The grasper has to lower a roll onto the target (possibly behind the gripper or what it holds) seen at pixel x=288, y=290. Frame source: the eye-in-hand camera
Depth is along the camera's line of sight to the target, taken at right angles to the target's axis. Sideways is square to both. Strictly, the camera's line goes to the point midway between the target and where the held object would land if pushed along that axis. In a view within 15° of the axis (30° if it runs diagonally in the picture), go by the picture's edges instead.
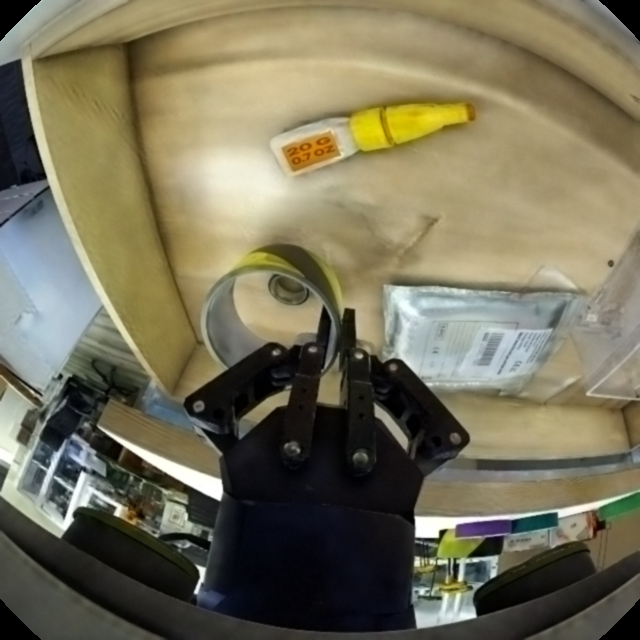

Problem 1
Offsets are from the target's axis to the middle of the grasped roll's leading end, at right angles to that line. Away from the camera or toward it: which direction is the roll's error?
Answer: Toward the camera.
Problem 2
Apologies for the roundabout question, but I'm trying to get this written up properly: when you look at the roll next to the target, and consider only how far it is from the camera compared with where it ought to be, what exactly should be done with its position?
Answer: Move it farther from the camera
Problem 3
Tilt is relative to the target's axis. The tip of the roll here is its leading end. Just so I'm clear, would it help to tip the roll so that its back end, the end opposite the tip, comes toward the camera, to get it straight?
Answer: No
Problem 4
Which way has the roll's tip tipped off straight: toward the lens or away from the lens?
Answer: Away from the lens, by 21°.
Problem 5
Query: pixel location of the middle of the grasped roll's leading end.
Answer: (283, 300)
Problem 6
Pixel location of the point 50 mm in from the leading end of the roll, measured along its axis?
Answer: (268, 334)
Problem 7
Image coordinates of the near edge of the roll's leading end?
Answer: (305, 248)
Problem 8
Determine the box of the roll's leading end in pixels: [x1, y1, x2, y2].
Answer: [228, 243, 341, 349]
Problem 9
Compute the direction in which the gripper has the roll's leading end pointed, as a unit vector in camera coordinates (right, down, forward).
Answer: [0.07, -0.46, 0.89]
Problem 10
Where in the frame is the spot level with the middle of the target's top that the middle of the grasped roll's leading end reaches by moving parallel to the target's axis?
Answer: (290, 283)
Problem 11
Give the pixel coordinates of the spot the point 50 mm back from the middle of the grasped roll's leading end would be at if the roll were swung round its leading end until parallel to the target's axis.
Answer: (262, 354)
